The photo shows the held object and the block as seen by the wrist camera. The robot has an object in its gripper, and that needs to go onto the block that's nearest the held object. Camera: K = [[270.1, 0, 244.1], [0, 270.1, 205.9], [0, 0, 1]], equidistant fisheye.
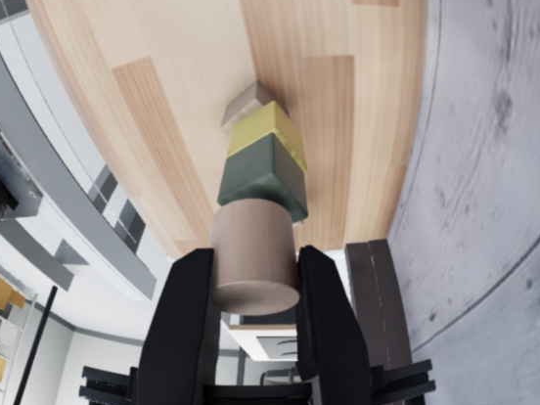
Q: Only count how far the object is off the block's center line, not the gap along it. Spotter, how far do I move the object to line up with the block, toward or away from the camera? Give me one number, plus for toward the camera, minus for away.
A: -3.5 mm

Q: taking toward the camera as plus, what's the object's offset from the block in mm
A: +3.5 mm

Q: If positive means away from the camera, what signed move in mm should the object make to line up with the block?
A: +3.5 mm

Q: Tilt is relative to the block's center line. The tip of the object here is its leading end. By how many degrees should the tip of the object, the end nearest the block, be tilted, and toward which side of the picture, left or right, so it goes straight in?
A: 4° to the right

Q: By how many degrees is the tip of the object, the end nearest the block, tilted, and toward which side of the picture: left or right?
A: 4° to the left

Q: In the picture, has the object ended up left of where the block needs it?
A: Yes

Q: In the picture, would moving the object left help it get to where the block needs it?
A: No

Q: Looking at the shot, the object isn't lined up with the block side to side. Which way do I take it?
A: Right
